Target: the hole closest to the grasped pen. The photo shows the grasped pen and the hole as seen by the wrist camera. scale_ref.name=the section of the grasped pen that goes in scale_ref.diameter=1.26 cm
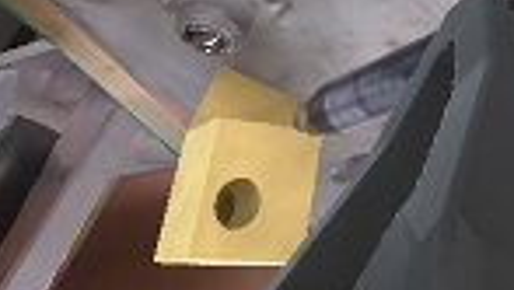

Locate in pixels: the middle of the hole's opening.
[238, 203]
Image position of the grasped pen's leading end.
[296, 124]
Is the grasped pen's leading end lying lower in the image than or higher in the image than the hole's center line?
higher
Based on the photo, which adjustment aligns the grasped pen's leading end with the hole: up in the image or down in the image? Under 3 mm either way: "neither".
down
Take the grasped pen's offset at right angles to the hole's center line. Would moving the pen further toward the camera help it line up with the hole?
Yes
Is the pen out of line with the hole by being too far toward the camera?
No
